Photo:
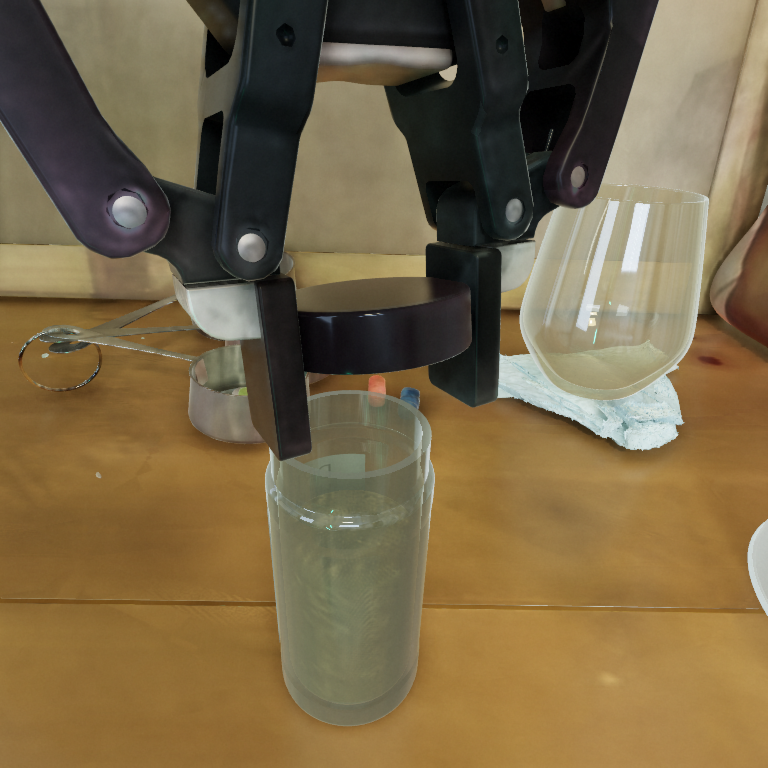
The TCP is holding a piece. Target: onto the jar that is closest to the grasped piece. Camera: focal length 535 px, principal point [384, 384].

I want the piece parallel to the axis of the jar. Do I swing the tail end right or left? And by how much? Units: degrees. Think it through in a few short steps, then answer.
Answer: Leading end at [373, 344]
10 mm back along its center line: [370, 301]
If it were straight, that would be at [374, 302]
The difference has a component of 4.4 px left
At about 4.54 px/mm, that's 4.4 / 4.54 = 1.0 mm
Its tail end leans asin(1.0 / 10) = 6° that way, so its leading end points right
Answer: right, 6°
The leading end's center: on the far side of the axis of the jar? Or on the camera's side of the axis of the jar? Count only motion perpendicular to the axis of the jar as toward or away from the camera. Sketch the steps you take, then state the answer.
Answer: Leading end at [373, 344], jar at [350, 428]
Gap along the axis ≈ 20.0 mm
Pushed straight on, it lands at [372, 419]
Its miss has a component of 9.1 px away from the camera
Scale that way ≈ 2.21 px/mm
Offset = 9.1 / 2.21 = 4.1 mm
Answer: far side
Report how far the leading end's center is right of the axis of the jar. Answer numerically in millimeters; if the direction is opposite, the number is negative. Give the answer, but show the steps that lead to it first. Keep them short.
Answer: Leading end at [373, 344], jar at [350, 428]
Gap along the axis ≈ 20.0 mm
Pushed straight on, it lands at [372, 419]
Its miss has a component of 21.5 px right
Scale that way ≈ 4.14 px/mm
Offset = 21.5 / 4.14 = 5.2 mm
Answer: 5.2
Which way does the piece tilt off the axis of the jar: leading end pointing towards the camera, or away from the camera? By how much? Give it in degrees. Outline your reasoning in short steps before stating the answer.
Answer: If it were straight, the piece would be seen about 66° from end-on
It's seen about 75° from end-on
Its tail end leans 75 - 66 = 9° away from the camera, so its leading end points towards the camera
Answer: towards, 9°
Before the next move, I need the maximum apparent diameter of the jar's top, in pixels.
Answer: 164 px
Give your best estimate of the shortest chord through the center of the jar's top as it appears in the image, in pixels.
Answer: 89 px
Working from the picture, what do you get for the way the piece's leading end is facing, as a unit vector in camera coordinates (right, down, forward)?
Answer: [0.07, 0.94, 0.33]
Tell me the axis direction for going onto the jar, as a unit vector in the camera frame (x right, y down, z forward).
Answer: [-0.03, 0.88, 0.47]
